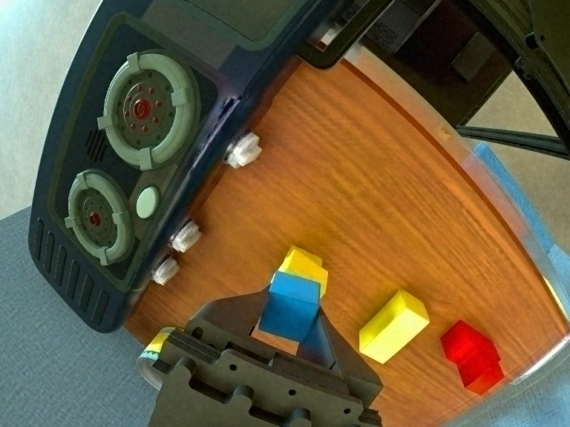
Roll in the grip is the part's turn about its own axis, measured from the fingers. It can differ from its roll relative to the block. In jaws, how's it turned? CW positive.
-10°
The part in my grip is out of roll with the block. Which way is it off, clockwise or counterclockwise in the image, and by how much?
Counterclockwise, by 19°.
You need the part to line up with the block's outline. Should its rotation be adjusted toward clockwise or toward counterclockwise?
It should be adjusted toward clockwise.
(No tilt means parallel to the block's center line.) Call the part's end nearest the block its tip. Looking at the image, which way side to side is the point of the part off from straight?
Left
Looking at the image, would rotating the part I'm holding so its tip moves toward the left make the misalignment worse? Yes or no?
Yes
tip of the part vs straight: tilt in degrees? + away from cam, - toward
+6°
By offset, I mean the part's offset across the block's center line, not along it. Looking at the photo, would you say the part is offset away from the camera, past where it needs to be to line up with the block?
No
